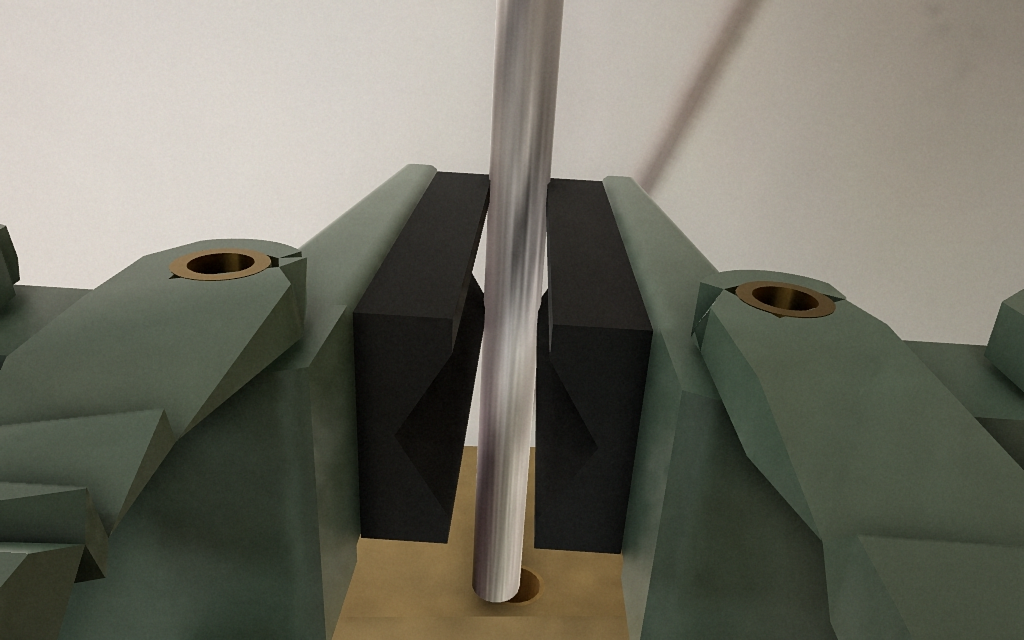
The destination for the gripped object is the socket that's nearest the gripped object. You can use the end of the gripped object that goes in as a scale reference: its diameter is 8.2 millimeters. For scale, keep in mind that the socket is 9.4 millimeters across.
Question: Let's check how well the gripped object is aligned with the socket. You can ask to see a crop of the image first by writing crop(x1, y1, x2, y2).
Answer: crop(390, 420, 610, 640)
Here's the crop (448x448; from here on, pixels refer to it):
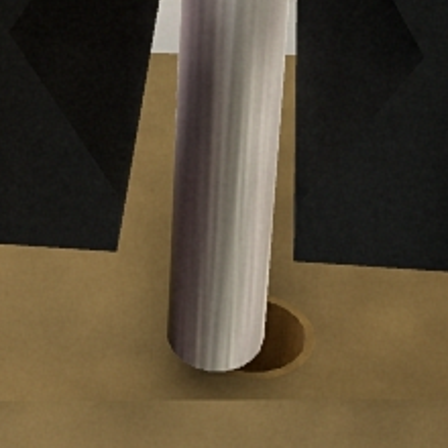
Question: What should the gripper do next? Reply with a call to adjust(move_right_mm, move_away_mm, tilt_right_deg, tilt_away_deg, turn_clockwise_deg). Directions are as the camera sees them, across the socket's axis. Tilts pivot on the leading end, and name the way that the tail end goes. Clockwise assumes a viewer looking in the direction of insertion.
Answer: adjust(3.1, 1.8, 0, 5, 0)
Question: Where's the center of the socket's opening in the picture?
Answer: (251, 334)
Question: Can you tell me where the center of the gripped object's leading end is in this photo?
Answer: (214, 337)
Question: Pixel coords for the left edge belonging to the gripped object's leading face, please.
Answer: (166, 334)
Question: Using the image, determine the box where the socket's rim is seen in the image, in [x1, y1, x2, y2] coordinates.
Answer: [196, 299, 306, 372]
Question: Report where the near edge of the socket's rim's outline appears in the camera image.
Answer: (249, 372)
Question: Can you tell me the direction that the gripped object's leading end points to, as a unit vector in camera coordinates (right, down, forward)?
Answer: [-0.05, 0.91, 0.40]
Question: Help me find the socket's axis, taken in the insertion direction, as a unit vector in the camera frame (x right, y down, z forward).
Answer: [-0.05, 0.94, 0.33]
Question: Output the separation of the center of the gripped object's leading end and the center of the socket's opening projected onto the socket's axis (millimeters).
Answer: 0.9 mm
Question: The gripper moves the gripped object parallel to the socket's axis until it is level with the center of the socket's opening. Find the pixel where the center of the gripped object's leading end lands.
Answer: (214, 346)
